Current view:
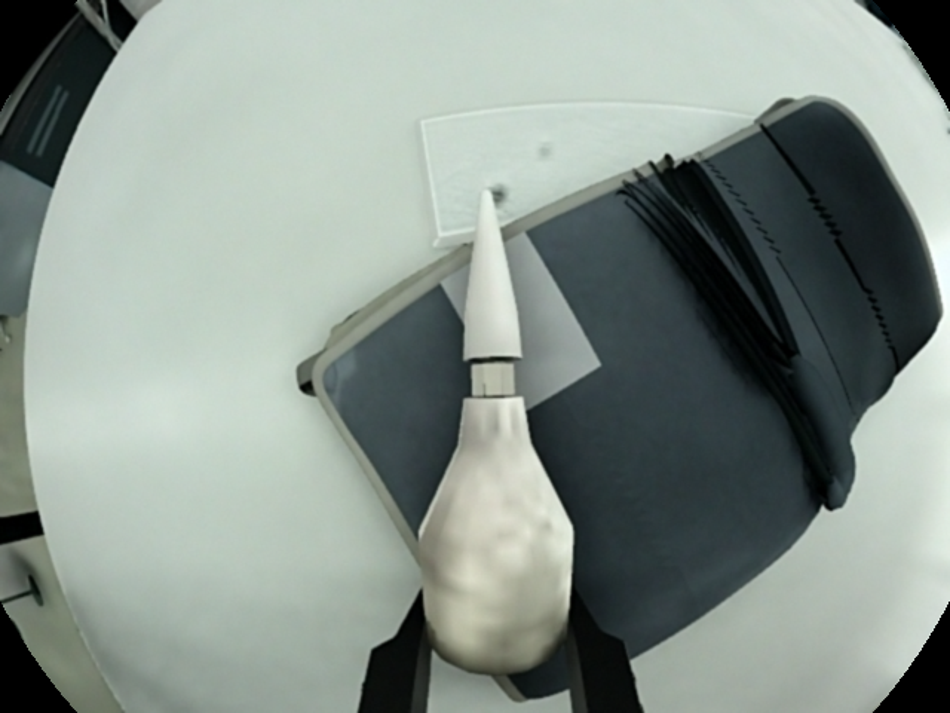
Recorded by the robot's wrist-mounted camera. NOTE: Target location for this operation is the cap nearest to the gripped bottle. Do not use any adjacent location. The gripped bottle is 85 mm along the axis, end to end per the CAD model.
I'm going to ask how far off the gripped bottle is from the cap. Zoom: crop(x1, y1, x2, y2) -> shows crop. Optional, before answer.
crop(360, 300, 580, 520)
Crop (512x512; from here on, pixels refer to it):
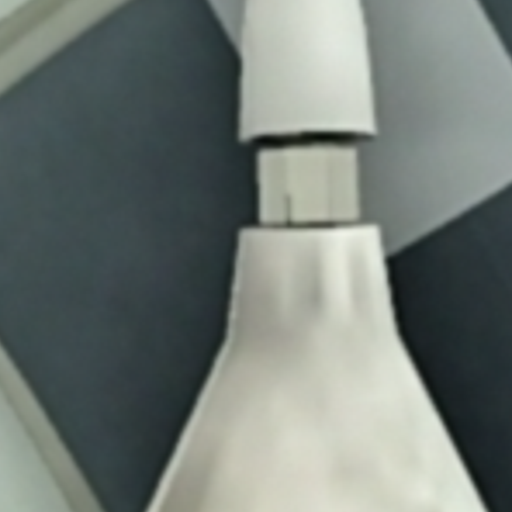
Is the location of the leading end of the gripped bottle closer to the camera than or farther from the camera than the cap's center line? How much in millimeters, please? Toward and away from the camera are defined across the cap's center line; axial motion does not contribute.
Can't tell exactly from this view: somewhere between 7.0 mm closer and 11.0 mm farther. A closer look or another angle would help.
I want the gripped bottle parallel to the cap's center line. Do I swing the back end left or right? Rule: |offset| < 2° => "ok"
ok
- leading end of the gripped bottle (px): [307, 150]
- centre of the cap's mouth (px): [307, 138]
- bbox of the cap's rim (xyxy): [250, 132, 365, 144]
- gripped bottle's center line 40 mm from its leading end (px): [314, 486]
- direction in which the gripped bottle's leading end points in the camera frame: [-0.02, -1.00, 0.09]
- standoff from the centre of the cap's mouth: 1.4 mm
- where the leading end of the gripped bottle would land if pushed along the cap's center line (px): [306, 138]
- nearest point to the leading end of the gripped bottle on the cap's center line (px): [308, 150]
